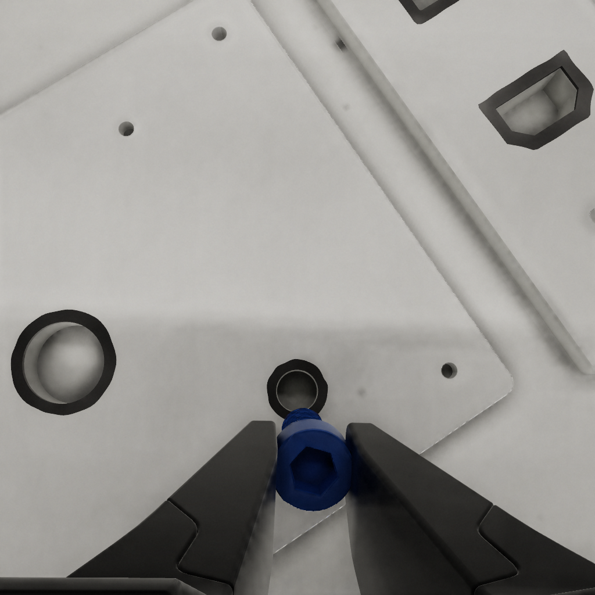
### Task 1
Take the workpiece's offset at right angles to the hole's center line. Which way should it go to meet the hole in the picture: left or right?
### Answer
Left
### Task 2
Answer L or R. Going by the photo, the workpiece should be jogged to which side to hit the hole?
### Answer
L
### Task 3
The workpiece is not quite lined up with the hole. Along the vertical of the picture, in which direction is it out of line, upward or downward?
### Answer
Downward
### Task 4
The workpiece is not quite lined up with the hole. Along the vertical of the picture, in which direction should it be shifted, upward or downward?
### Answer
Upward
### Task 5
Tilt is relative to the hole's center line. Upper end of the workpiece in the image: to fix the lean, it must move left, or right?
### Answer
left
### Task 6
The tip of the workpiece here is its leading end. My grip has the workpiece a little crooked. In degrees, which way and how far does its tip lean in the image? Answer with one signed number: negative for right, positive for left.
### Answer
3°
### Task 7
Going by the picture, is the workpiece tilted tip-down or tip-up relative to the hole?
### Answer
tip-up
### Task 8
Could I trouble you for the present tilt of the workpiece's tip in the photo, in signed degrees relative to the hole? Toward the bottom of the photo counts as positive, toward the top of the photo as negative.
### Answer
-10°
